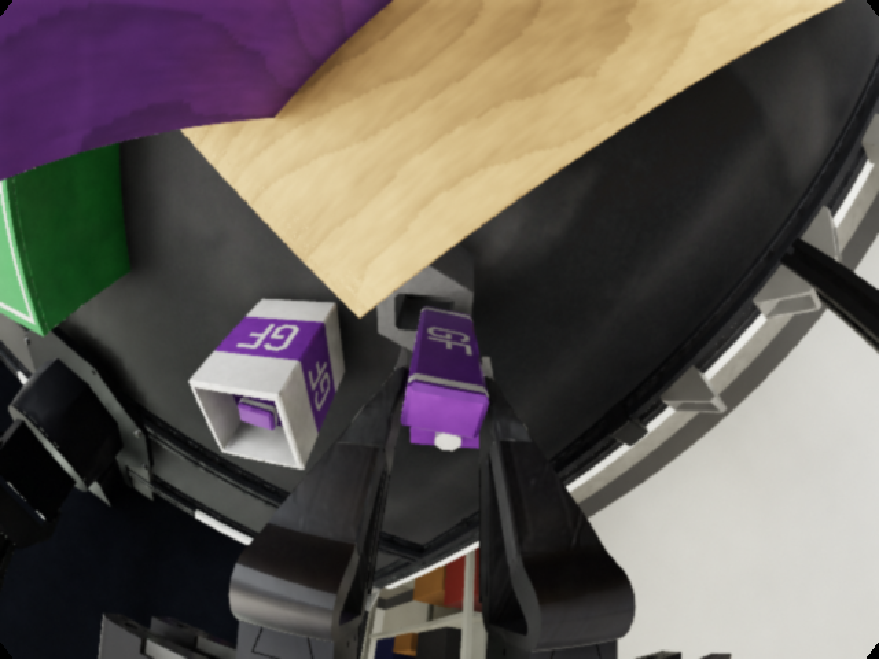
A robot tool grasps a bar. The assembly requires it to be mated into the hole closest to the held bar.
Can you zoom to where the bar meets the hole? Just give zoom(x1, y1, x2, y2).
zoom(320, 230, 610, 520)
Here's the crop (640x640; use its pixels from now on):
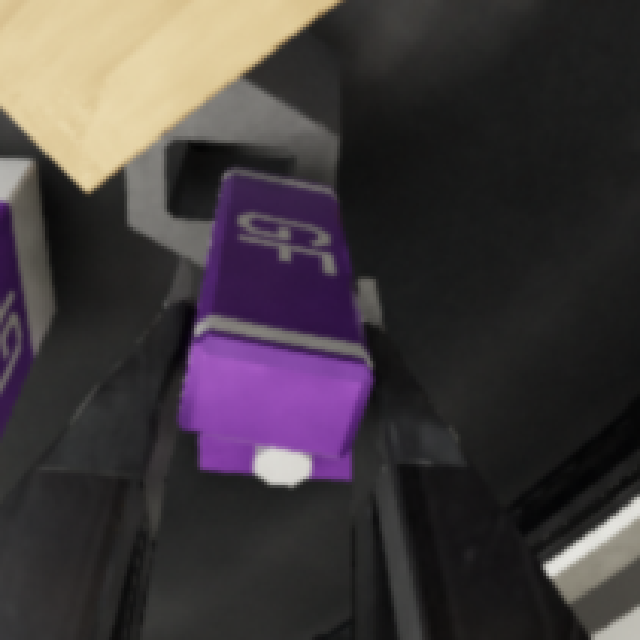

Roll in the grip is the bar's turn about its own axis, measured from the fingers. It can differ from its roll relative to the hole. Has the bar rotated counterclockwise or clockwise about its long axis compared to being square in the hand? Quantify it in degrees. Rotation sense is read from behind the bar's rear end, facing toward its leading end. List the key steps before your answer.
Across its leading end, its midline runs from [219, 195] to [328, 218]
Square in the fingers, that would run from [218, 201] to [329, 211]
So it's rolled about 7° clockwise
=> clockwise, 7°

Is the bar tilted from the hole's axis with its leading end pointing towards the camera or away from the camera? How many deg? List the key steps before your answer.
Leading end at [274, 206]
50 mm back along its center line: [274, 344]
If it were straight, that would be at [249, 405]
The difference has a component of 58.6 px towards the camera
At about 5.76 px/mm, that's 58.6 / 5.76 = 10.2 mm
Its rear end leans asin(10.2 / 50) = 12° that way, so its leading end points away from the camera
=> away, 12°

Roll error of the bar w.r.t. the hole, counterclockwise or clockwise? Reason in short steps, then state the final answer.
Across its leading end, its midline runs from [219, 195] to [328, 218]
Matched to the hole, that would run from [218, 203] to [329, 209]
So it's rolled about 9° clockwise
=> clockwise

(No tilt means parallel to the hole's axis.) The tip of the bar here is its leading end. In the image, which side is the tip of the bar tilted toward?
Left

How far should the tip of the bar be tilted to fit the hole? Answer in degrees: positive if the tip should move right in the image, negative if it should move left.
+2°

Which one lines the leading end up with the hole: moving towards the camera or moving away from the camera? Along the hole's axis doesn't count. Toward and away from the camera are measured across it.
away

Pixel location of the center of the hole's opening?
[229, 183]

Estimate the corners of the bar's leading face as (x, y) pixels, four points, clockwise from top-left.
[226, 161], [337, 184], [319, 250], [212, 228]

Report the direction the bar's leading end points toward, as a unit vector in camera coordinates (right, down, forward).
[0.01, -0.35, 0.94]

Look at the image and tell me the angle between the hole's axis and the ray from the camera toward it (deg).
30°

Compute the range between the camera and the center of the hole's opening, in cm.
15.5 cm

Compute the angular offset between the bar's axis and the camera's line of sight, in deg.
20°

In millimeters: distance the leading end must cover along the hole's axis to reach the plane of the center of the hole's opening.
8.2 mm

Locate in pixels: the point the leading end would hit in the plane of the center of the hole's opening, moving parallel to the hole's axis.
[277, 184]
